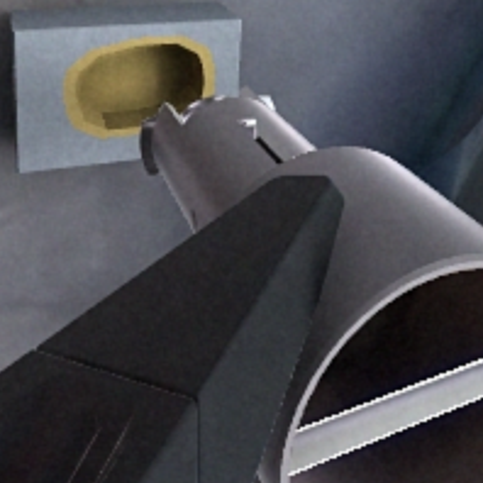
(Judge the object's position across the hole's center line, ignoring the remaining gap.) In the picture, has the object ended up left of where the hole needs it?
No
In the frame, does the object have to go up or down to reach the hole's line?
It has to go up in the frame.
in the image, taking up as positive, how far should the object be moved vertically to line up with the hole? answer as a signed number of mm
+2.8 mm
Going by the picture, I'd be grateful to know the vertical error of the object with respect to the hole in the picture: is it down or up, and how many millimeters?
Down, 2.8 mm
